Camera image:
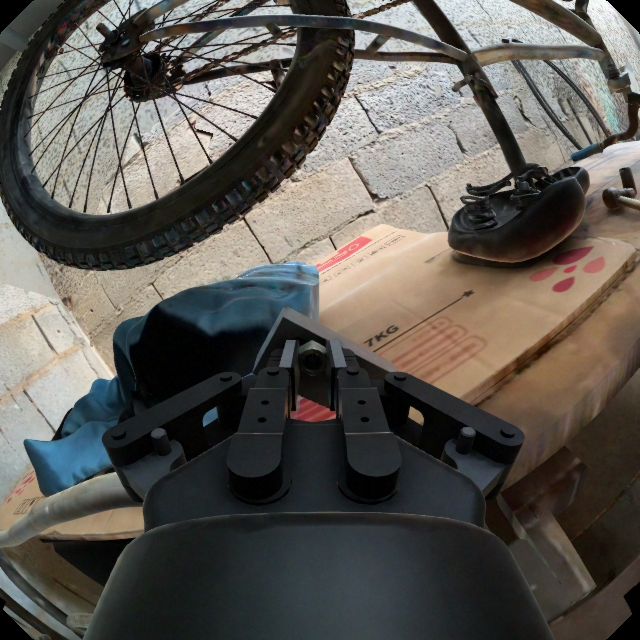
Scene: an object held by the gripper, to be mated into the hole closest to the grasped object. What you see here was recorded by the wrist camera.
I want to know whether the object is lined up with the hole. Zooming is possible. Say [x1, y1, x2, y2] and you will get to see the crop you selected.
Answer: [260, 280, 380, 400]
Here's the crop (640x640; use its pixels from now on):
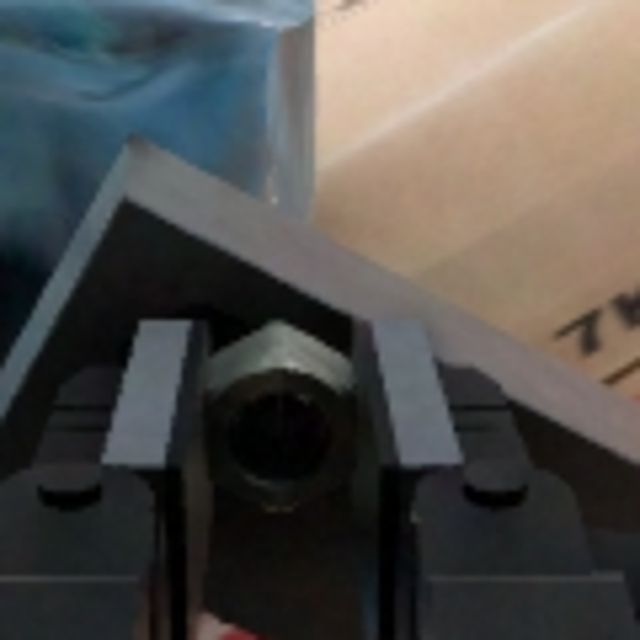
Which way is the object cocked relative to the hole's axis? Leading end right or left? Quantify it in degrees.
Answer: 3° right
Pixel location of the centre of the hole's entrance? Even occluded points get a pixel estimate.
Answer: [200, 389]
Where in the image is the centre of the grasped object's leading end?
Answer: [277, 396]
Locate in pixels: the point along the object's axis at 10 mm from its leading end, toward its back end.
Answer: [278, 434]
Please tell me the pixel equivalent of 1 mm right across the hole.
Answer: 9.6
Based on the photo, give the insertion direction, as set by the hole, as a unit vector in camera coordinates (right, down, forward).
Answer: [-0.09, -0.28, 0.96]
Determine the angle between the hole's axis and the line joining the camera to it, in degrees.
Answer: 23
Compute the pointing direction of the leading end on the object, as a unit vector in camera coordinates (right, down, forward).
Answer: [-0.03, -0.26, 0.96]
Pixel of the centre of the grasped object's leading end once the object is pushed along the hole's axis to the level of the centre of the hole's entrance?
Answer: [276, 384]
